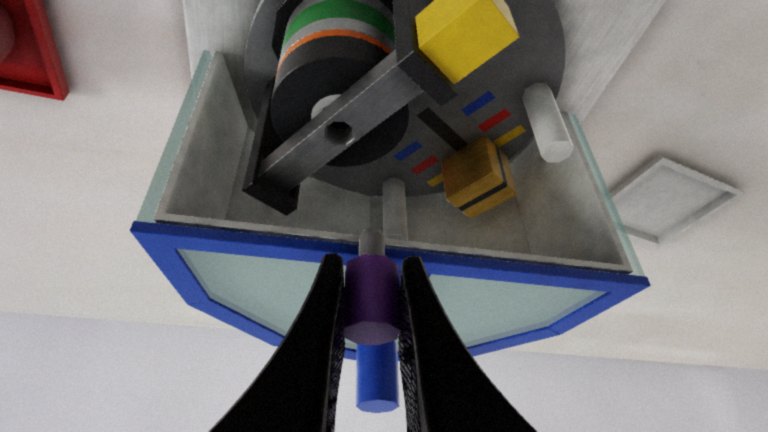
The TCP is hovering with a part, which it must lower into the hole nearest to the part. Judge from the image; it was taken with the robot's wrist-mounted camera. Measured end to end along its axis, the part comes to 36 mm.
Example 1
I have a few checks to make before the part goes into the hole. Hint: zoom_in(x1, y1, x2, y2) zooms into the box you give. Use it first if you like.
zoom_in(280, 60, 550, 330)
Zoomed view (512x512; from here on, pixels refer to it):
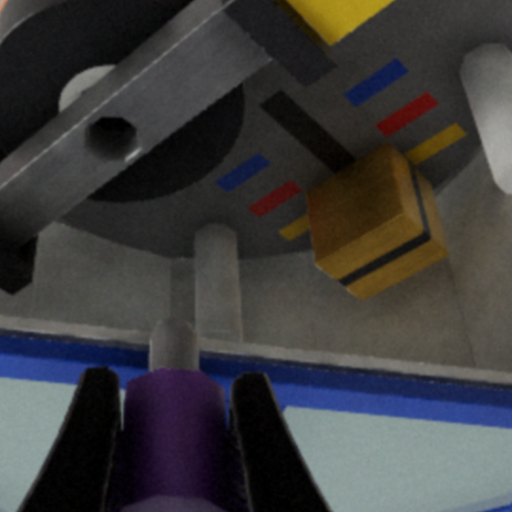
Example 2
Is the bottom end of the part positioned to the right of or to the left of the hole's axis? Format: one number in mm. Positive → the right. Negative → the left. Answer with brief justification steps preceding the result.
Leading end at x=173, y=325, hole at x=112, y=139
Gap along the axis ≈ 36.7 mm
Pushed straight in, it lands at x=173, y=179
Its miss has a component of 61.8 px to the right
Scale that way ≈ 5.11 px/mm
Offset = 61.8 / 5.11 = 12.1 mm
=> 12.1
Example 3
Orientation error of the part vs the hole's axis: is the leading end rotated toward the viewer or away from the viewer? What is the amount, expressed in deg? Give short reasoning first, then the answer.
Leading end at x=173, y=325
30 mm back along its center line: x=173, y=483
If it were straight, that would be at x=174, y=481
The difference has a component of 1.6 px away from the viewer
At about 3.02 px/mm, that's 1.6 / 3.02 = 0.5 mm
Its rear end leans asin(0.5 / 30) = 1° that way, so its leading end points toward the viewer
=> Toward, 1°
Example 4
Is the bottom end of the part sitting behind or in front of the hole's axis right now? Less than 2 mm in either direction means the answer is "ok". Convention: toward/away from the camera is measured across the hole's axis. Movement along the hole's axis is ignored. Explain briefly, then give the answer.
Leading end at x=173, y=325, hole at x=112, y=139
Gap along the axis ≈ 36.7 mm
Pushed straight in, it lands at x=173, y=179
Its miss has a component of 37.6 px away from the viewer
Scale that way ≈ 3.8 px/mm
Offset = 37.6 / 3.8 = 9.9 mm
=> Behind
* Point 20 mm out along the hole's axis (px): x=108, y=215
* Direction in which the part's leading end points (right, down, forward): [-0.01, -0.79, 0.61]
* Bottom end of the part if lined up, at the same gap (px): x=103, y=287
